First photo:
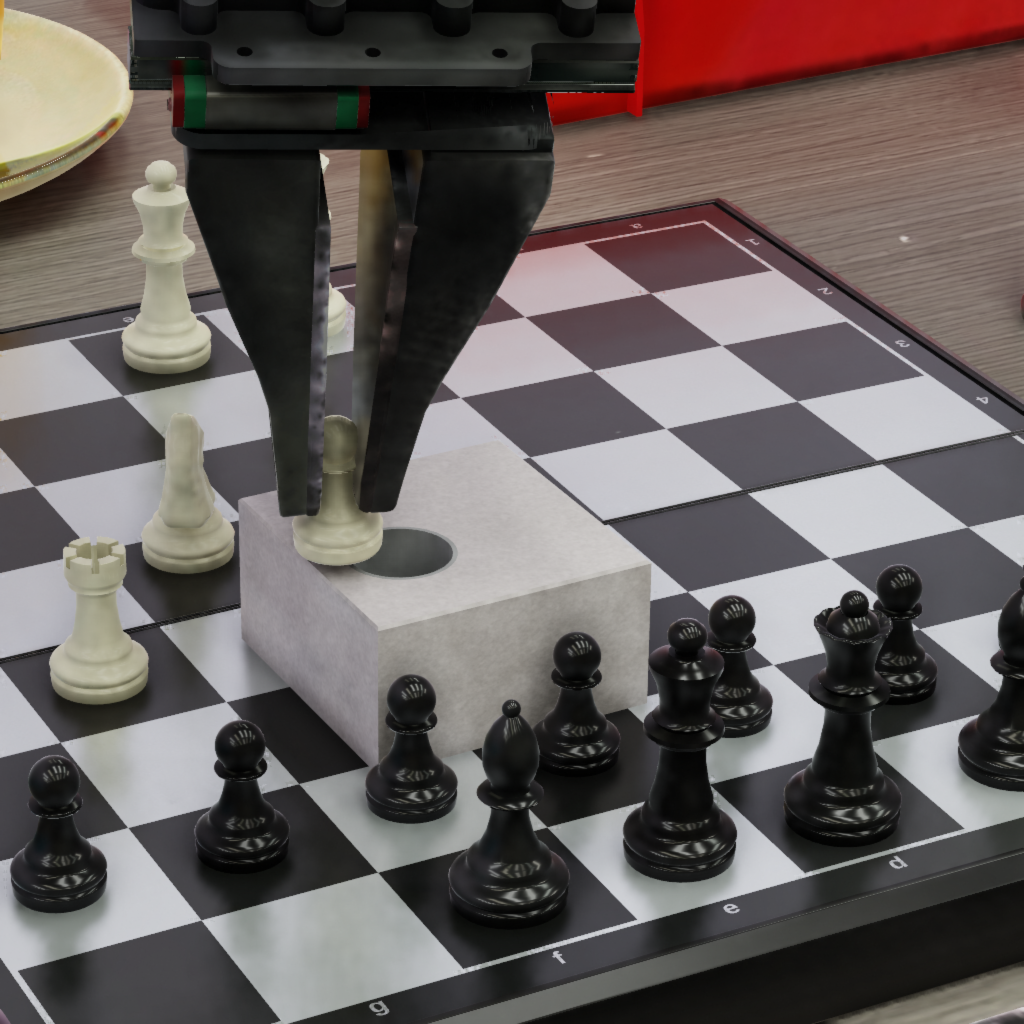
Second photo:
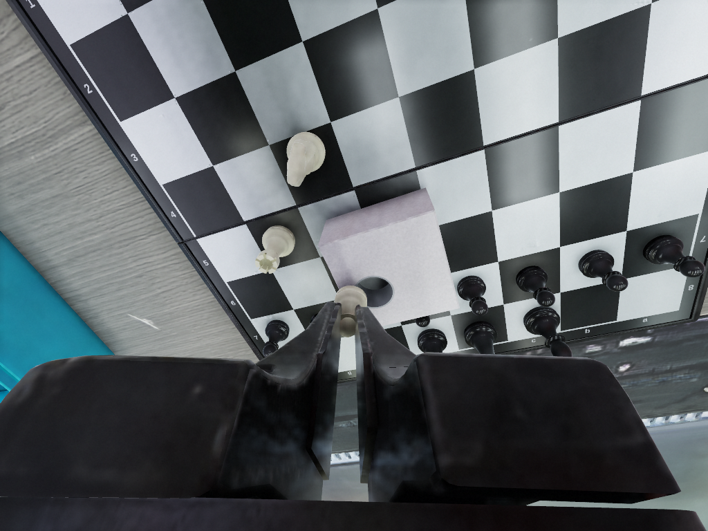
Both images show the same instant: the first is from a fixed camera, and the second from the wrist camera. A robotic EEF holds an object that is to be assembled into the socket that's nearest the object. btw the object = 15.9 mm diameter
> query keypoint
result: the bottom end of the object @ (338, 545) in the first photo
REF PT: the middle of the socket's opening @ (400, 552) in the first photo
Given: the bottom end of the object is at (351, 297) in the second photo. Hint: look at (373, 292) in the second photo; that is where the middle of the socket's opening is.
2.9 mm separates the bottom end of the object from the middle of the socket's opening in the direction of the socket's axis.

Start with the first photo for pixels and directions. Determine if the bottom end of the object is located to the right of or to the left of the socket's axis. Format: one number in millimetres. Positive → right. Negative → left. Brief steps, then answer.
Leading end at (338, 545), socket at (400, 552)
Gap along the axis ≈ 2.9 mm
Pushed straight in, it lands at (338, 559)
Its miss has a component of 61.7 px left
Scale that way ≈ 5.69 px/mm
Offset = 61.7 / 5.69 = 10.8 mm
So: -10.8

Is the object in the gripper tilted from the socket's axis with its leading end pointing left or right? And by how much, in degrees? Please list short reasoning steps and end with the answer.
Leading end at (338, 545)
20 mm back along its center line: (335, 443)
If it were straight, that would be at (337, 442)
The difference has a component of 1.4 px left
At about 5.79 px/mm, that's 1.4 / 5.79 = 0.2 mm
Its rear end leans asin(0.2 / 20) = 1° that way, so its leading end points right
So: right, 1 degree
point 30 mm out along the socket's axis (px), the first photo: (399, 398)
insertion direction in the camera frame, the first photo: [-0.01, 0.89, 0.45]
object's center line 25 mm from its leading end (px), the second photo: (346, 334)
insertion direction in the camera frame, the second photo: [0.06, -0.53, 0.85]
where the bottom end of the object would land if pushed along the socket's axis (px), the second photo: (351, 293)

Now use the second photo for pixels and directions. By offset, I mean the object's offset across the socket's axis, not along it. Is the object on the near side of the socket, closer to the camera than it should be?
No

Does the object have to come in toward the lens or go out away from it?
in

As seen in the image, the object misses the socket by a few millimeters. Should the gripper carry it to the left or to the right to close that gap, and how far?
To the right, 11.0 mm
